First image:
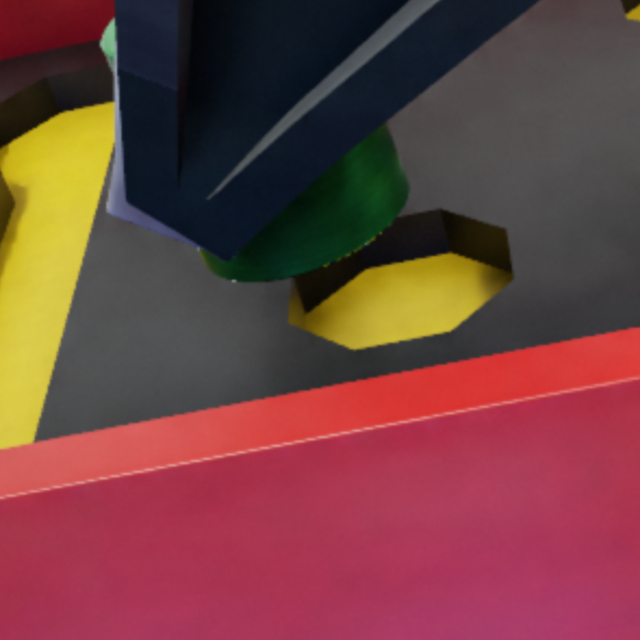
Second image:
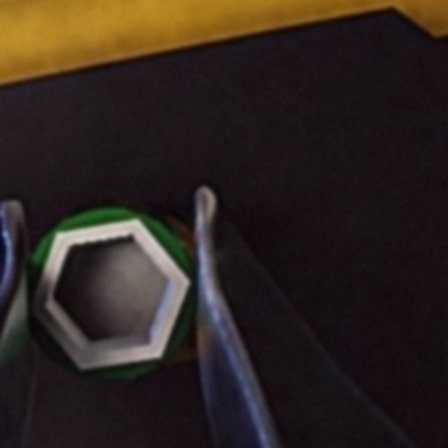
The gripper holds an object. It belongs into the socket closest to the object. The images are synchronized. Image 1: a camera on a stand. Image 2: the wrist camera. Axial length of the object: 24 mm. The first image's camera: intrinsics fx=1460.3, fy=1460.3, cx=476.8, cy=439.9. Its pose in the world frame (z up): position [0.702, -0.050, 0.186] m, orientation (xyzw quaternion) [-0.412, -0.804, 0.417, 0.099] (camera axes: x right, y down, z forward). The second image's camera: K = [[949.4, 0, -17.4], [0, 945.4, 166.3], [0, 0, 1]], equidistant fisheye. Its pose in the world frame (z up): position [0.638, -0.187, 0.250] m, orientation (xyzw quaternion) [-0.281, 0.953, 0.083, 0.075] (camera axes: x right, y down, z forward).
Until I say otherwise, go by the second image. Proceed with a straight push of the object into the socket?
Not yet. Swing the object's rear end 6 degrees toward the bottom of the picture, pivoting on its leading end. Move the object 6 mm right and 6 mm toward the bottom of the picture. Then guide it straight in.
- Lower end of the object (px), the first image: (306, 221)
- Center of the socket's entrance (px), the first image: (399, 275)
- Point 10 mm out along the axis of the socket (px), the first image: (378, 195)
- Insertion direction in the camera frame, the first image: [0.19, 0.75, 0.63]
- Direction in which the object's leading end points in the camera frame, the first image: [0.29, 0.76, 0.58]
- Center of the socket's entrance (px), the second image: (153, 294)
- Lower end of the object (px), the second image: (114, 273)
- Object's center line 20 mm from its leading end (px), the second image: (110, 291)
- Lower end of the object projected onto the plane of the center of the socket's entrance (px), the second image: (118, 257)
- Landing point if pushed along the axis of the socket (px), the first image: (334, 311)

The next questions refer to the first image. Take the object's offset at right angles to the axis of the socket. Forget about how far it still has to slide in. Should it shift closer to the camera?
No

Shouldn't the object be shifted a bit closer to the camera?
No
